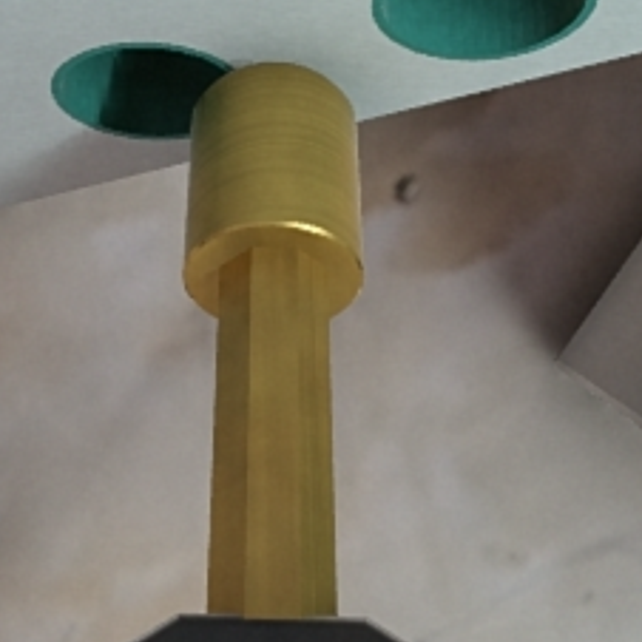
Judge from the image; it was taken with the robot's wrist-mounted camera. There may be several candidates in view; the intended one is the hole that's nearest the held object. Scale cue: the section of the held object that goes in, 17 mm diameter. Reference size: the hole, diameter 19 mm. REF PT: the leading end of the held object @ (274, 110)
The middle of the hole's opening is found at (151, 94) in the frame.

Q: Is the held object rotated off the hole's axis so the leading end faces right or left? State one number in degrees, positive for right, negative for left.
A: 1
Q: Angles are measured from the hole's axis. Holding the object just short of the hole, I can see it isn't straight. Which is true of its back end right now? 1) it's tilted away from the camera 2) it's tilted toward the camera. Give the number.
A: 2
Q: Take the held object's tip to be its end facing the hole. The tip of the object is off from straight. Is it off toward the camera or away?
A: away
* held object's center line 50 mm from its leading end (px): (271, 565)
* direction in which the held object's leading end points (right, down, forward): [0.01, -0.72, 0.70]
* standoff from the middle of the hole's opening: 0.002 m
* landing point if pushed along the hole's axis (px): (274, 94)
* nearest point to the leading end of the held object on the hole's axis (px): (150, 110)
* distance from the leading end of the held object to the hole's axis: 0.013 m
